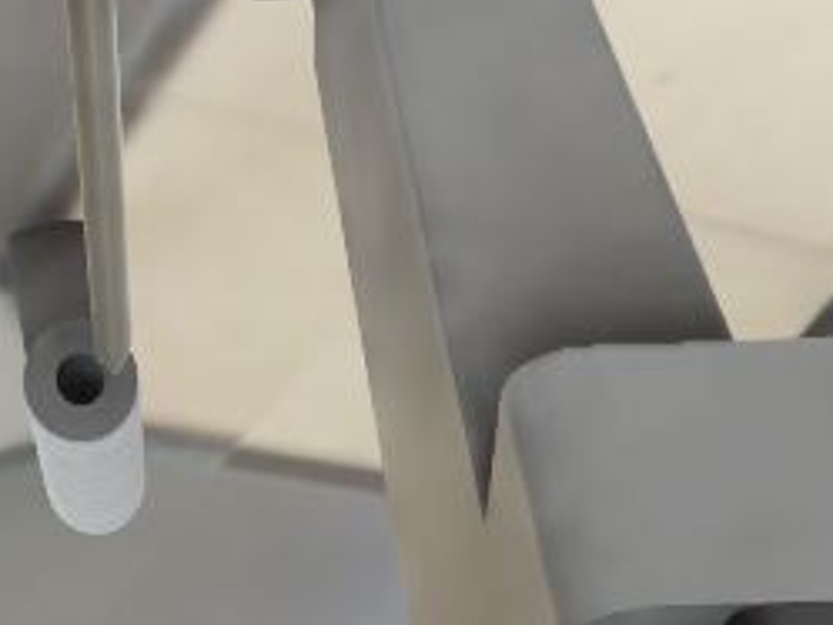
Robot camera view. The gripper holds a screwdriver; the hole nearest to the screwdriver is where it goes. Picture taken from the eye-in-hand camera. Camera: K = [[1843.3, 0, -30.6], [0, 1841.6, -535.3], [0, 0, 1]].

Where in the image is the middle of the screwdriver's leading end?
x=115, y=369
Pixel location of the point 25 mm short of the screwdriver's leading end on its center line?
x=108, y=270
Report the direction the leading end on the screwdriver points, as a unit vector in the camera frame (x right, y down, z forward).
[0.08, 0.74, 0.66]
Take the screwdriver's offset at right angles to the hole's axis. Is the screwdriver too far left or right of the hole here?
right
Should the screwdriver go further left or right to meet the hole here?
left
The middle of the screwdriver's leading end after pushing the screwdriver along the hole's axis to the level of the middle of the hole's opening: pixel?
x=116, y=378
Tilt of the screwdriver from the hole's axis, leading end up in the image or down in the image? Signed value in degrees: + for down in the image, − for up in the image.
7
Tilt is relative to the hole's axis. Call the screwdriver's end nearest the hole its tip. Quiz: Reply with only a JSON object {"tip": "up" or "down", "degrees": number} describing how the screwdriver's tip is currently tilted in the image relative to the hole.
{"tip": "down", "degrees": 7}
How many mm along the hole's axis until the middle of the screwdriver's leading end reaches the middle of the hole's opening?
Hard to tell from nearly end-on: roughly 0 to 21 mm. A look from the side would help.
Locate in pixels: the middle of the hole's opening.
x=80, y=378
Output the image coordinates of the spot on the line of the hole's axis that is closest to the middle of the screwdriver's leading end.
x=79, y=370
